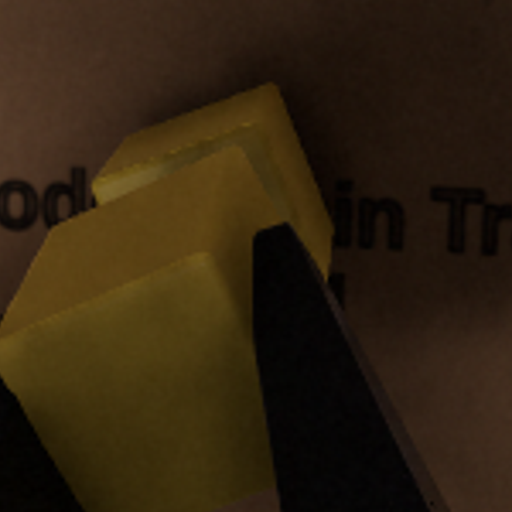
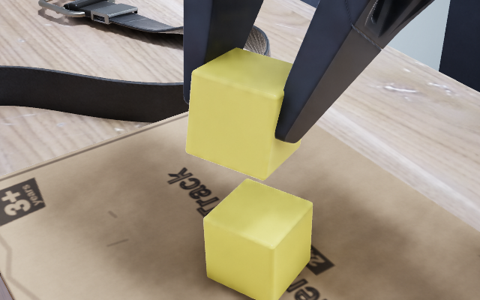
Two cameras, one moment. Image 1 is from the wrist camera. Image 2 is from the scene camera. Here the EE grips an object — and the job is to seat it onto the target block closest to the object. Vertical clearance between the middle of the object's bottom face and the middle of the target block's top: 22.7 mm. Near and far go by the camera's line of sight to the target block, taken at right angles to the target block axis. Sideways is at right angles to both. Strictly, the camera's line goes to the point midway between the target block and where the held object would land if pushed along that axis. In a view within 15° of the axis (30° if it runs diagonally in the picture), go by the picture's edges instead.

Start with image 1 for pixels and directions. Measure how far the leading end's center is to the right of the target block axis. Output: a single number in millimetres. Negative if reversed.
0
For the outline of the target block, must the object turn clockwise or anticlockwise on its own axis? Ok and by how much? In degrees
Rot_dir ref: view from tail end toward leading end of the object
Clockwise, 5°
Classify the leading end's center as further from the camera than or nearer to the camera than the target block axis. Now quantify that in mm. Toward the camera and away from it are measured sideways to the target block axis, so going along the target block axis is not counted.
Nearer, 4 mm
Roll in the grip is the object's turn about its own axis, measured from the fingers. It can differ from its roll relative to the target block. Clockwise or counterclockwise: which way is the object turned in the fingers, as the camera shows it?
counterclockwise
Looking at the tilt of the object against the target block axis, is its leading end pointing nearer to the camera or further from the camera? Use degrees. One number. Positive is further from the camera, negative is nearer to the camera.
-9
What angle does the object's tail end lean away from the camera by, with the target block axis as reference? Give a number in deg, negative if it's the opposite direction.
9
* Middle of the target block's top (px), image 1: [207, 238]
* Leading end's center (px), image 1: [195, 273]
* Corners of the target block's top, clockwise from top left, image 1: [86, 182], [260, 119], [329, 294], [155, 354]
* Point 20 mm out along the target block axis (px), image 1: [183, 295]
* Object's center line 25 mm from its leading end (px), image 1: [156, 408]
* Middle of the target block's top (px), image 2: [258, 209]
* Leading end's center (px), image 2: [244, 150]
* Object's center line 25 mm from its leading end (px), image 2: [254, 70]
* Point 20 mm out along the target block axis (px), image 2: [258, 156]
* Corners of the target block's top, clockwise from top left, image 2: [201, 218], [246, 176], [314, 201], [272, 248]
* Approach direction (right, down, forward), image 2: [0.02, 0.83, 0.55]
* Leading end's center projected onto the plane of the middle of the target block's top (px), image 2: [245, 211]
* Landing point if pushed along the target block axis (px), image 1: [220, 211]
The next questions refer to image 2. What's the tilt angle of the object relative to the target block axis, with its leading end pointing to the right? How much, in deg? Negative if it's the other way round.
-8
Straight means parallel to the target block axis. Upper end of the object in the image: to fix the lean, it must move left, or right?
left
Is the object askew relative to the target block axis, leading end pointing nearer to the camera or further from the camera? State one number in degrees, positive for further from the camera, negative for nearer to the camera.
-5
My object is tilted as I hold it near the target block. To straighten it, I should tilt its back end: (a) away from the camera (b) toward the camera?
b
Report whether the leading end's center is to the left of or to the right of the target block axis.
Left
